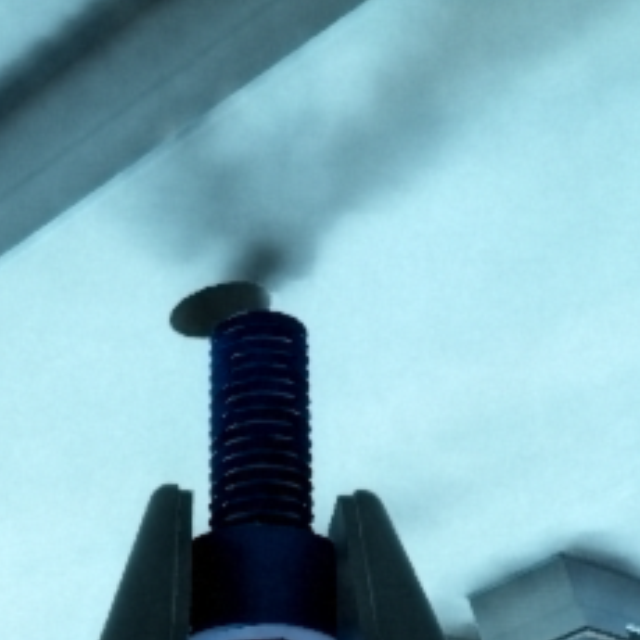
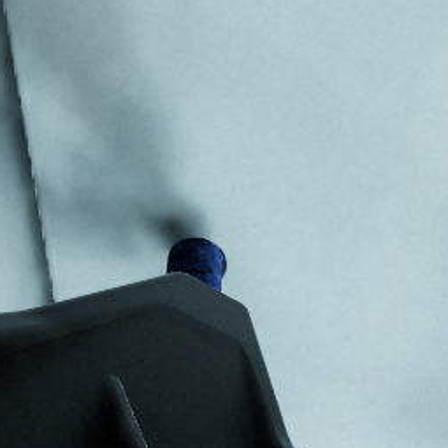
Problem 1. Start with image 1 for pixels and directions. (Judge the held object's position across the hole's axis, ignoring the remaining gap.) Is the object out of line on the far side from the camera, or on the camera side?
On the camera side, 2.3 mm.
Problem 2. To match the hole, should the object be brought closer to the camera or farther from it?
Farther
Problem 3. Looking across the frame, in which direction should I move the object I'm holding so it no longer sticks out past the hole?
To the left.
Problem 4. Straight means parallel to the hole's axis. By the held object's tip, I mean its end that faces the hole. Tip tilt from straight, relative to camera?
4° away from the camera.
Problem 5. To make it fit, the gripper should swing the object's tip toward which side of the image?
Left
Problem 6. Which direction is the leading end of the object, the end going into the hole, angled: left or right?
right
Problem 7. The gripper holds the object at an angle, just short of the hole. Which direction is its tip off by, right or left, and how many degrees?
Right, 13 degrees
